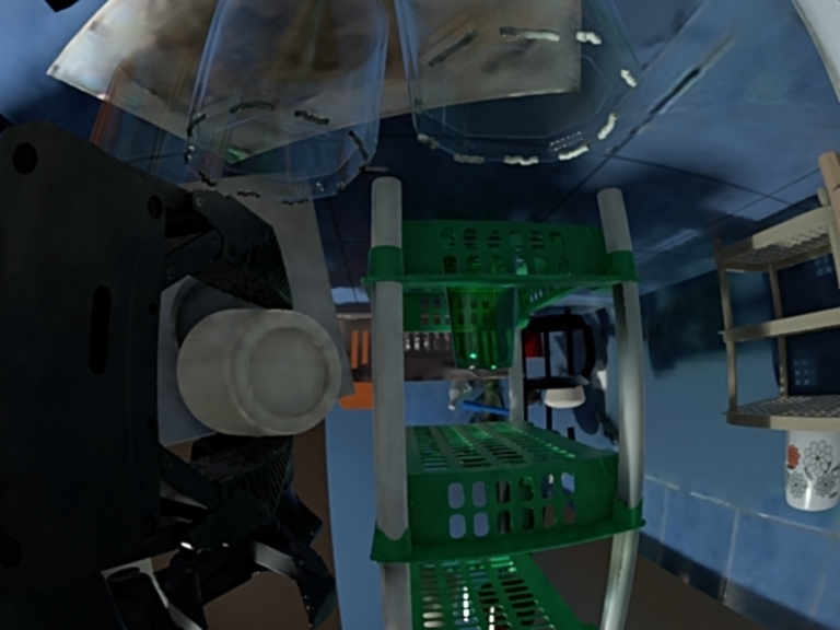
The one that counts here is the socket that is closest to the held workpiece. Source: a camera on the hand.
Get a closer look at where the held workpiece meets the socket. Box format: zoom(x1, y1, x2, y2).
zoom(70, 200, 430, 560)
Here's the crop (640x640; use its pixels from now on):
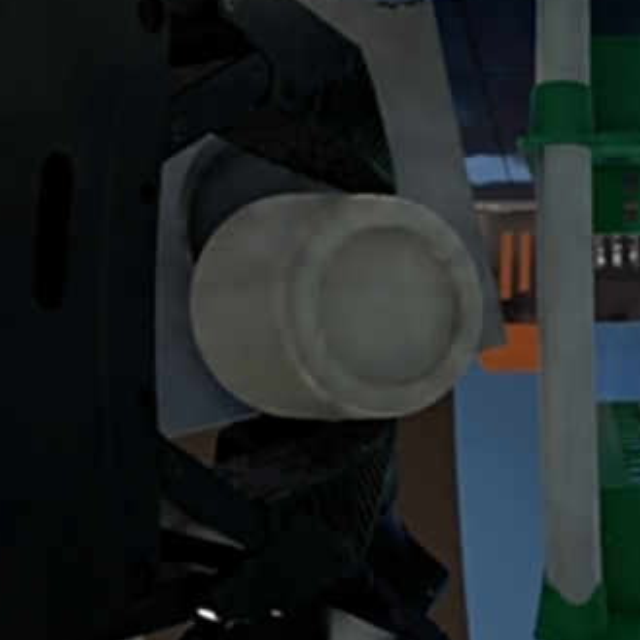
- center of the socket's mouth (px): (284, 214)
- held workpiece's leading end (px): (297, 306)
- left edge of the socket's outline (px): (178, 205)
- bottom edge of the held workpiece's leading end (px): (297, 416)
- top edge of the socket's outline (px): (294, 107)
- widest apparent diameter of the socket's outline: 221 px
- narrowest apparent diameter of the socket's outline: 212 px
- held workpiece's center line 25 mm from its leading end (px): (319, 306)
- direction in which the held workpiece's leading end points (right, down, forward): [-0.67, 0.13, 0.73]
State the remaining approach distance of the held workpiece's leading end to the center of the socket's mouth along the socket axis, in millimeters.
Can't tell exactly when looking along the axis: probably 0 to 26 mm. A side view would settle it.
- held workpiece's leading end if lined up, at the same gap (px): (285, 211)
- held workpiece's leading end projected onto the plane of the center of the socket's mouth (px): (296, 306)
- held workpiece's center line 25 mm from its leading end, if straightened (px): (301, 306)
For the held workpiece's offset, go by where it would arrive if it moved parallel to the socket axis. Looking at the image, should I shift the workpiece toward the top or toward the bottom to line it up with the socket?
Shift it toward the top of the image.
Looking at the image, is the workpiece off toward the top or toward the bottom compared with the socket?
It's off toward the bottom of the image.
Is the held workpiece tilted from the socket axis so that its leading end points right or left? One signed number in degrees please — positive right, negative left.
-12.6
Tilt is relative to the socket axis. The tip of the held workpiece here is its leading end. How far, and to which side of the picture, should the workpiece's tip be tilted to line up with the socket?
12.6° to the right
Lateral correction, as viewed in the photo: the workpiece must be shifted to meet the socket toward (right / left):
Left
